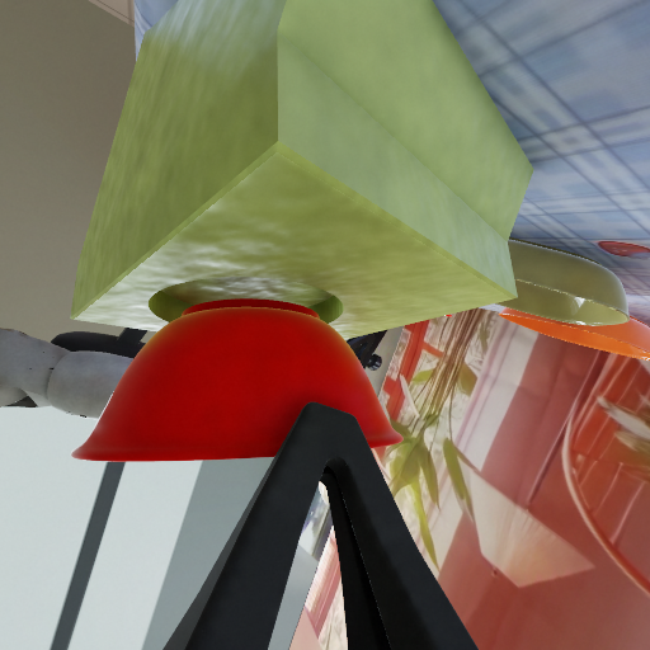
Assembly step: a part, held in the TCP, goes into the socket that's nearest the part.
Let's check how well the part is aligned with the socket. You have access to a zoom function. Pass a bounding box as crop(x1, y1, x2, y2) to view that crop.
crop(60, 110, 440, 490)
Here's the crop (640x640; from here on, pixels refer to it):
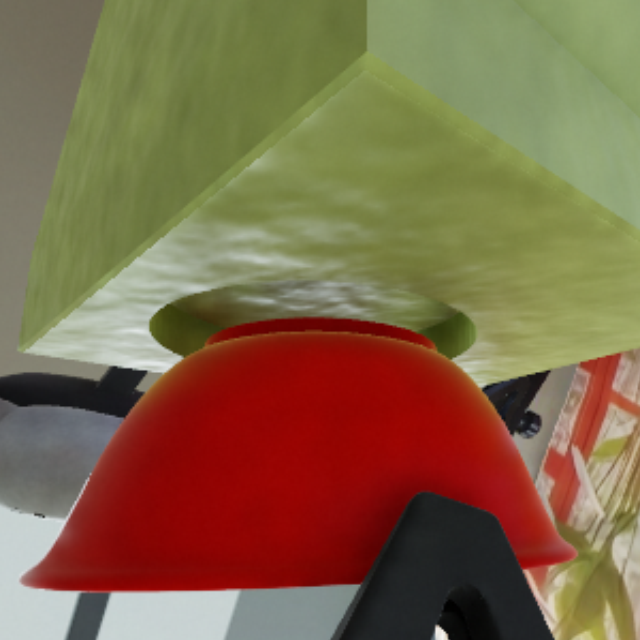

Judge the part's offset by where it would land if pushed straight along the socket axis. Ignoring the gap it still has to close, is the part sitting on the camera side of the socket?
Yes

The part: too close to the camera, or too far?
Too close

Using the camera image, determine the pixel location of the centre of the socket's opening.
(321, 341)

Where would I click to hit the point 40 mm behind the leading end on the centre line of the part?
(322, 525)

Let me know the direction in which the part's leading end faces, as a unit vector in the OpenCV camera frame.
[-0.03, -0.97, 0.25]

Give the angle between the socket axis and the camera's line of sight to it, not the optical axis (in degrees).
73°

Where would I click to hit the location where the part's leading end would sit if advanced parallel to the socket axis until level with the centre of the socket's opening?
(324, 333)

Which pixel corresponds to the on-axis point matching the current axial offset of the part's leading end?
(321, 360)
